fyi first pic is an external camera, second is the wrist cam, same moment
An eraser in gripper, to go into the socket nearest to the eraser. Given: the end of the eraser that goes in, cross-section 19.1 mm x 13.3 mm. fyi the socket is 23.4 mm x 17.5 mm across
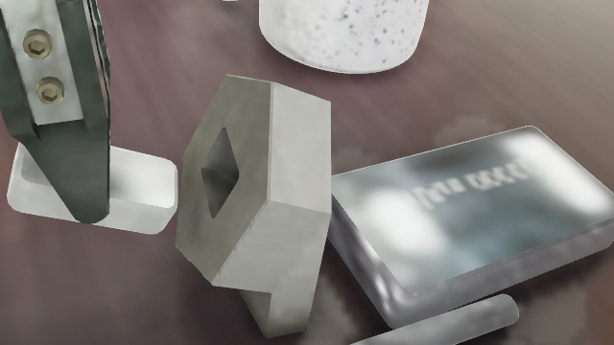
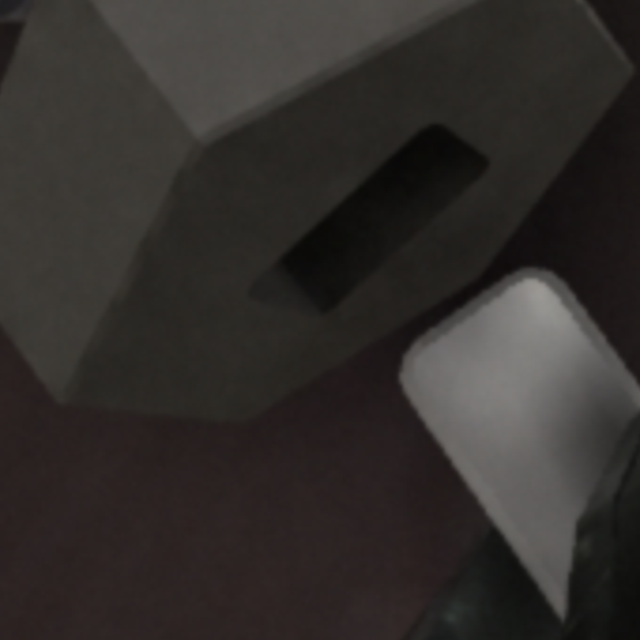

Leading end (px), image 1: (171, 199)
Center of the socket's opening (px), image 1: (218, 171)
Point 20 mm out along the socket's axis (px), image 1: (150, 155)
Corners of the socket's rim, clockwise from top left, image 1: (224, 123), (240, 176), (212, 222), (199, 167)
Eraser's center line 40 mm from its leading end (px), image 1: (21, 168)
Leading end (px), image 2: (468, 318)
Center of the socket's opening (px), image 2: (372, 226)
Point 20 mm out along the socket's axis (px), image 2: (502, 391)
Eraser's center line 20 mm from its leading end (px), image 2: (582, 477)
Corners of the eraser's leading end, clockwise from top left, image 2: (391, 351), (532, 253), (539, 287), (409, 377)
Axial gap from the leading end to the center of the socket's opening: 8.2 mm
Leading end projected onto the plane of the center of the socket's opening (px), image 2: (420, 257)
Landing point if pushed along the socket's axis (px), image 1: (197, 204)
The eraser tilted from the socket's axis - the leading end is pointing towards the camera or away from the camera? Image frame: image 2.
Towards
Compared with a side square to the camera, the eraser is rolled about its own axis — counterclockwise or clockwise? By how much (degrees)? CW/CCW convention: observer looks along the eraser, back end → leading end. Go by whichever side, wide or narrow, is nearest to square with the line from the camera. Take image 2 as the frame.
Clockwise, 3.3°
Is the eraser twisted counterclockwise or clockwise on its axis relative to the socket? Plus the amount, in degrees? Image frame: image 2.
Clockwise, 14.0°
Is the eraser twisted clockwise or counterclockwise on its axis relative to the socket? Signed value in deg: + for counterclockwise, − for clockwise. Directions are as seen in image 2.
-14.0
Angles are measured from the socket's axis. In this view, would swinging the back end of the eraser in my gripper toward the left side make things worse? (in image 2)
Yes
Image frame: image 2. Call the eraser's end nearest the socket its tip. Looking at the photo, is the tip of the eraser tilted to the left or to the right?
To the right.
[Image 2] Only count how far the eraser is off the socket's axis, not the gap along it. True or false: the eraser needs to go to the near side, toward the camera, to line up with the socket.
True
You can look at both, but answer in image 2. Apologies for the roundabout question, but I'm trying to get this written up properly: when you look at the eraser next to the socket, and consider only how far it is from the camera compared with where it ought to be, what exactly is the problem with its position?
It's too far from the camera
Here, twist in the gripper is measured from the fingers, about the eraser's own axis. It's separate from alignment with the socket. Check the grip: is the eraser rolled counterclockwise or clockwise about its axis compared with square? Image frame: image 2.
Clockwise
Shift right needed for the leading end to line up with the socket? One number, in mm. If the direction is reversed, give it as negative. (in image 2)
-1.8
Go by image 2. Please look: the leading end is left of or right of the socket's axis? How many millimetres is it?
Right, 1.8 mm
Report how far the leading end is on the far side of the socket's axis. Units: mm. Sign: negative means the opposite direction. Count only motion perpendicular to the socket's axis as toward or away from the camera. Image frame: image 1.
9.5
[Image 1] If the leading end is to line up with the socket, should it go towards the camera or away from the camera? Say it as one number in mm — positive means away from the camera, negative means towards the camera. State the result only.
-9.5
